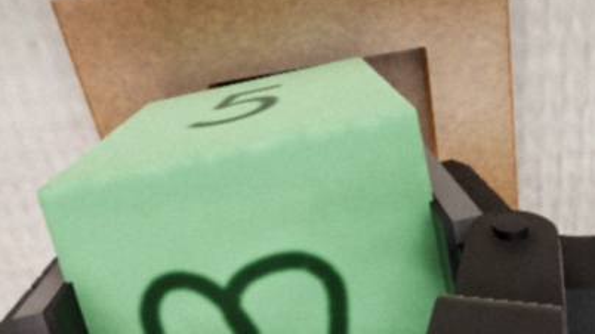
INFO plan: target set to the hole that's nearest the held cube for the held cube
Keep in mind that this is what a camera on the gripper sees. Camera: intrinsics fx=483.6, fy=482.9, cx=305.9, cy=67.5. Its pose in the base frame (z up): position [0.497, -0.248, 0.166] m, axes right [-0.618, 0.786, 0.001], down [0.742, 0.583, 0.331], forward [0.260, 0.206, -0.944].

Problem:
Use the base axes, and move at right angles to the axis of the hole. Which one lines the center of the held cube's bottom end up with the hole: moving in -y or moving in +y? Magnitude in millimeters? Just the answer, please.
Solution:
14 mm +y

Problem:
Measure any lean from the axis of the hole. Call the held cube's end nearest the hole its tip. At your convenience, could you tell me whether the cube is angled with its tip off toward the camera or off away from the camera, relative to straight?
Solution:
Away

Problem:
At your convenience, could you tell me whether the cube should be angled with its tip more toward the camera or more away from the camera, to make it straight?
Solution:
Toward

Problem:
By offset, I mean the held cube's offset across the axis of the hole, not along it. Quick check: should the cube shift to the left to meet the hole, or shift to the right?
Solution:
It should shift to the right.

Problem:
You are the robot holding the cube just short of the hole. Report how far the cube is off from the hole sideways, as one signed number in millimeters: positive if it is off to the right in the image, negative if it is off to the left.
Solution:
-18 mm

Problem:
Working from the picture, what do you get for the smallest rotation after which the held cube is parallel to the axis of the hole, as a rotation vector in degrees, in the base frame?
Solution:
[-5, 9, 0]

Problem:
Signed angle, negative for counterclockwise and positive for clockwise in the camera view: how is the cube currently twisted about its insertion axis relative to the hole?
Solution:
-2°

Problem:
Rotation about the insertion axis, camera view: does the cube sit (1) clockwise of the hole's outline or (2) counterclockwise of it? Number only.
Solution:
2

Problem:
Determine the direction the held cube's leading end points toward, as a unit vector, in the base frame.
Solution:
[0.16, 0.09, -0.98]

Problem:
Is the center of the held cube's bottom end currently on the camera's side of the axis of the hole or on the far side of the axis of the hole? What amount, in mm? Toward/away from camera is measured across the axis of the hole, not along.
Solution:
1 mm to the camera's side

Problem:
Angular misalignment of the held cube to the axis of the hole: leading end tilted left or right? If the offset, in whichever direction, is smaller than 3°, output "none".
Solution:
none

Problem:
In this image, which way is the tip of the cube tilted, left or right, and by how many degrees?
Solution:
Left, 2 degrees
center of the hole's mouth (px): [333, 161]
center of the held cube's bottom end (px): [278, 179]
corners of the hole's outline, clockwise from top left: [207, 84], [426, 46], [446, 229], [254, 258]
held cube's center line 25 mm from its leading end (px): [276, 216]
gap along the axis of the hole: 12 mm
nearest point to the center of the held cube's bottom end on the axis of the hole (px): [335, 181]
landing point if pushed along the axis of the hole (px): [280, 159]
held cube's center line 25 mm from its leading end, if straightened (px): [273, 231]
